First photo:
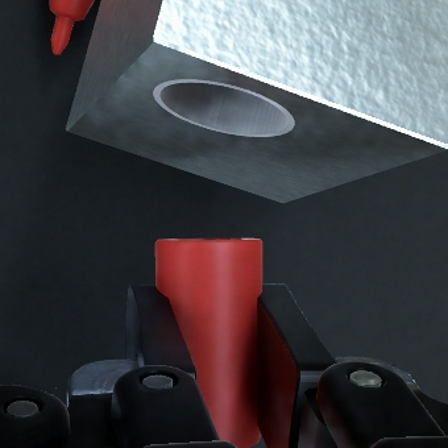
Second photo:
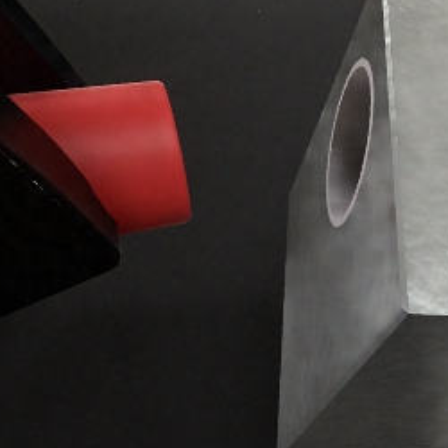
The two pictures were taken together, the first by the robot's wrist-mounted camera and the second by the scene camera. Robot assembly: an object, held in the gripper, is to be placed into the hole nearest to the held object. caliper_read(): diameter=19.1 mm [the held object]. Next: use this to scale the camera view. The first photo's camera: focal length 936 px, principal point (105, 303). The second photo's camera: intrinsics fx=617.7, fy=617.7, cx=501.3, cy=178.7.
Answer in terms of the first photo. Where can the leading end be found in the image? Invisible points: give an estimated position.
(208, 239)
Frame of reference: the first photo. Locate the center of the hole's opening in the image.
(223, 109)
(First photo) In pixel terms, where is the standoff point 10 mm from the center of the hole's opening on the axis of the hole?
(209, 163)
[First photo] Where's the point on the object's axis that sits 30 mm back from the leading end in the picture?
(208, 404)
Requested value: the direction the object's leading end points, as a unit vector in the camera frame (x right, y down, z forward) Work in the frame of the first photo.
[-0.01, -1.00, -0.09]
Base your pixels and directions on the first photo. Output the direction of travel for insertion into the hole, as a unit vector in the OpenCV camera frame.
[0.26, -0.96, 0.10]
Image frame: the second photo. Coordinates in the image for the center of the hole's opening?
(347, 142)
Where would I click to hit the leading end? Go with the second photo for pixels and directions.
(175, 152)
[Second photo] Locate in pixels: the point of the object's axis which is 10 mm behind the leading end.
(87, 164)
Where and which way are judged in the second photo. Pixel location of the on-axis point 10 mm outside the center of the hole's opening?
(278, 130)
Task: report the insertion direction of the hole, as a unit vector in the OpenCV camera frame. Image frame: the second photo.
[0.88, 0.14, 0.45]
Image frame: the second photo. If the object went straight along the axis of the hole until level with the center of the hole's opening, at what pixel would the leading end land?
(342, 176)
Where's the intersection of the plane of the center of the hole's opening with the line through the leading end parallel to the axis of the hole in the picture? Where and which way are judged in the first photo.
(238, 121)
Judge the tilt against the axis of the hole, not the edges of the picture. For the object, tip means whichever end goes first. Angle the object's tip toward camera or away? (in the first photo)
away
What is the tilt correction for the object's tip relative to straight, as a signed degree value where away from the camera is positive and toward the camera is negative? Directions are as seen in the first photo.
+12°
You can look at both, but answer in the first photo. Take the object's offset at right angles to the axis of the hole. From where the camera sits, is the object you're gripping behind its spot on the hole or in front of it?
Behind
